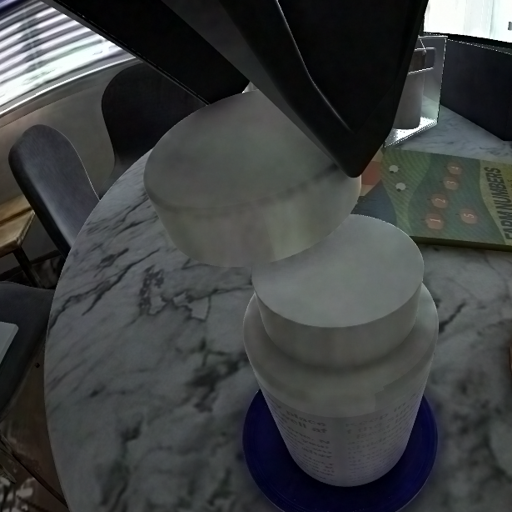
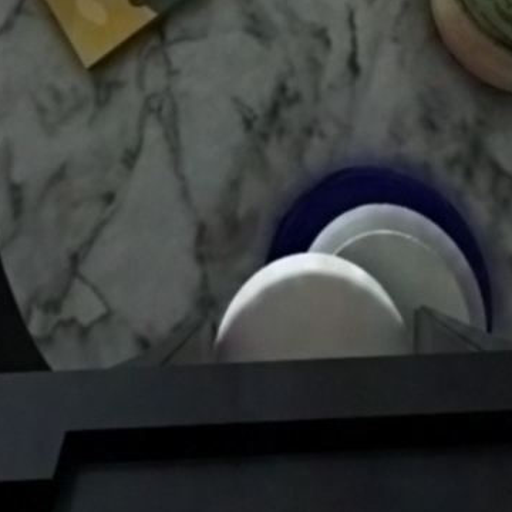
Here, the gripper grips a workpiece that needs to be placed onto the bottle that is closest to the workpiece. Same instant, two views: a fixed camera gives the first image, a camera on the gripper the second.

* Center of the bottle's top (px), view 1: (337,260)
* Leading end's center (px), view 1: (260,188)
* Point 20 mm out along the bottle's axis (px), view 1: (334,182)
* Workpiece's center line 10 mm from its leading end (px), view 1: (251,153)
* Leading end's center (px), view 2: (313,369)
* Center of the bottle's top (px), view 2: (390,326)
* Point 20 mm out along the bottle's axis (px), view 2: (393,341)
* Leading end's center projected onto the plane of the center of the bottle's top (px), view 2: (317,355)
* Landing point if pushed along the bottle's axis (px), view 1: (269,239)
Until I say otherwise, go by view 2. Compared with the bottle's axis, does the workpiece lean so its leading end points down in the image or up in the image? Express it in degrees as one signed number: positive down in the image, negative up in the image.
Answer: -9.3
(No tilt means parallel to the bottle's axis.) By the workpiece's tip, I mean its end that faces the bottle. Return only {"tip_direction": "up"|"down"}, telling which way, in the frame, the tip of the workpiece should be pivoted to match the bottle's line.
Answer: {"tip_direction": "down"}
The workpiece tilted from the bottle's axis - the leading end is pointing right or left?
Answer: Left
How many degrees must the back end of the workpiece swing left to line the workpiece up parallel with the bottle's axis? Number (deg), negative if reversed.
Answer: 7.1
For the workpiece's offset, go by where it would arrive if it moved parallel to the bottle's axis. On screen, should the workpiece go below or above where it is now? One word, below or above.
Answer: above
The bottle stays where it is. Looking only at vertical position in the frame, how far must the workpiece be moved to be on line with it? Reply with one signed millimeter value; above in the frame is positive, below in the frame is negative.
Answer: +6.3 mm
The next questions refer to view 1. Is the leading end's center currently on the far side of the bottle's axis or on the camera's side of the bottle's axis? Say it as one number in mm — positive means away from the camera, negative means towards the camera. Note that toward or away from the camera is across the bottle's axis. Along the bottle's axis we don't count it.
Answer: 11.6
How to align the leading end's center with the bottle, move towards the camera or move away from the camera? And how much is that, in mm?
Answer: Towards, 11.6 mm
